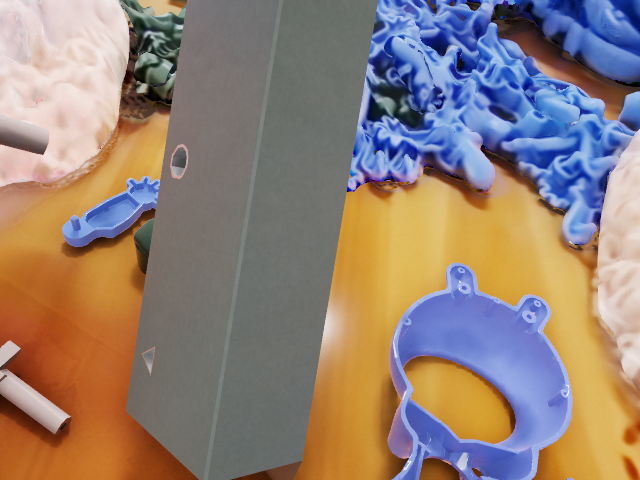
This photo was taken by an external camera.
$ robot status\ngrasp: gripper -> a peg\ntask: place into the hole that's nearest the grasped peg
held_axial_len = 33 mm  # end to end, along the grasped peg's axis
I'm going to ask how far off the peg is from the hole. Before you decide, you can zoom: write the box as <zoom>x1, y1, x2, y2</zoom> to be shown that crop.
<zoom>0, 50, 250, 300</zoom>
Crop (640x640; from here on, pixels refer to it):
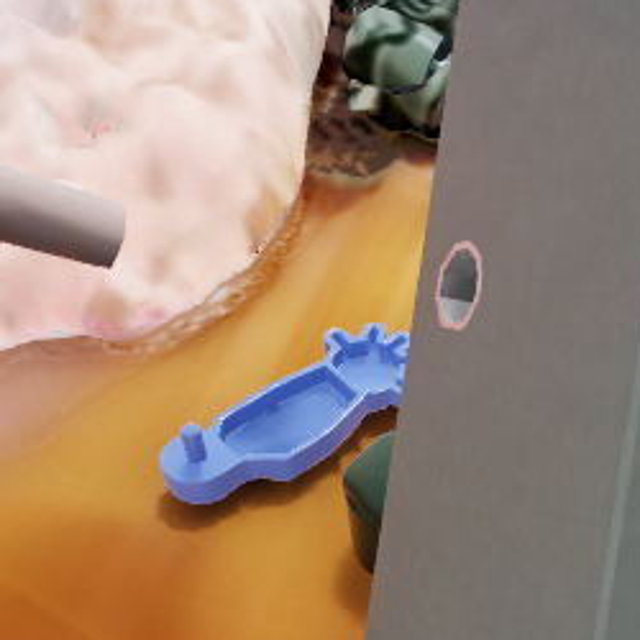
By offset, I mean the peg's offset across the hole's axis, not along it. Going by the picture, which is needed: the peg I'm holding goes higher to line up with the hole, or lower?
higher
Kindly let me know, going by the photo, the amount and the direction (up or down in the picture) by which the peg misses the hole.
Down, 2.1 mm
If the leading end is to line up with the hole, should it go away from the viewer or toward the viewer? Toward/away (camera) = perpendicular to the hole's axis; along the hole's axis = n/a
toward
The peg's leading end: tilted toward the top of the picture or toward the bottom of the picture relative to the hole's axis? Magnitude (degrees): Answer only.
down, 5 degrees
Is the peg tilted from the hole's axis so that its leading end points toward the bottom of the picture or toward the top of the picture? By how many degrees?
down, 5 degrees
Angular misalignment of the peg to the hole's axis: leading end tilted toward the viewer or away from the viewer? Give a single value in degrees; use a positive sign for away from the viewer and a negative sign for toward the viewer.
+3
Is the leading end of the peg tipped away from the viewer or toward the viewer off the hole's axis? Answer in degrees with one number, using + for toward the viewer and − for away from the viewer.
-3
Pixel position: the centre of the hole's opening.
(458,286)
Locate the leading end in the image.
(111,237)
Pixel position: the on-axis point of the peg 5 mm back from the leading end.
(50,220)
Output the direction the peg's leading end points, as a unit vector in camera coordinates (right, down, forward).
[0.66, 0.17, 0.73]
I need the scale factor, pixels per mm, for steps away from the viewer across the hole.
4.6
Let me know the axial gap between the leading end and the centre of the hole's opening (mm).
32.5 mm
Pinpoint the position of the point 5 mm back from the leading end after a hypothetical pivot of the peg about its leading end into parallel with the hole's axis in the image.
(48,225)
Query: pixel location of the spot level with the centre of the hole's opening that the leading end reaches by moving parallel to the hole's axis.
(447,304)
